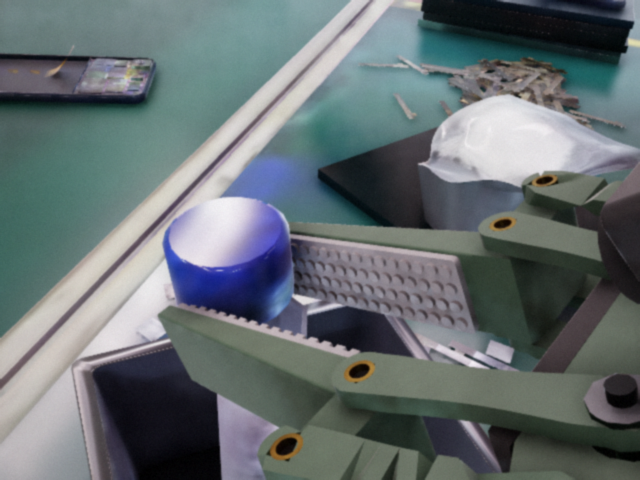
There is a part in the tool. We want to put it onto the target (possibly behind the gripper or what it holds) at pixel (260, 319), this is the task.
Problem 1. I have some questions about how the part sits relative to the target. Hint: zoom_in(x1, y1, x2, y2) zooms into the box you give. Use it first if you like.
zoom_in(110, 170, 340, 400)
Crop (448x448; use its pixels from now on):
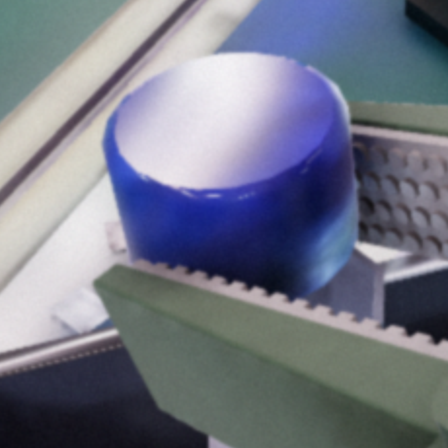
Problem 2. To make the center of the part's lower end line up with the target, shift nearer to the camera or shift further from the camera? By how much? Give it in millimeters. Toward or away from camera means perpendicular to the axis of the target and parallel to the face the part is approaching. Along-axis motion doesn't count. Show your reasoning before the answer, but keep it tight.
Bottom at (244, 231), target at (292, 291)
Gap along the axis ≈ 4.1 mm
Pushed straight on, it lands at (244, 252)
Its miss has a component of 40.6 px further from the camera
Scale that way ≈ 4.6 px/mm
Offset = 40.6 / 4.6 = 8.8 mm
Answer: 8.8 mm nearer
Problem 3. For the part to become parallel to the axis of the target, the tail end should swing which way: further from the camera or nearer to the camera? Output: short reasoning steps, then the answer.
If it were straight, the part would be seen about 49° from end-on
It's seen about 48° from end-on
Its tail end leans 49 - 48 = 1° nearer to the camera, so its bottom points further from the camera
Answer: further
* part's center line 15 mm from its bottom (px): (230, 153)
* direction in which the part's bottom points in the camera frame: [0.05, 0.77, 0.63]
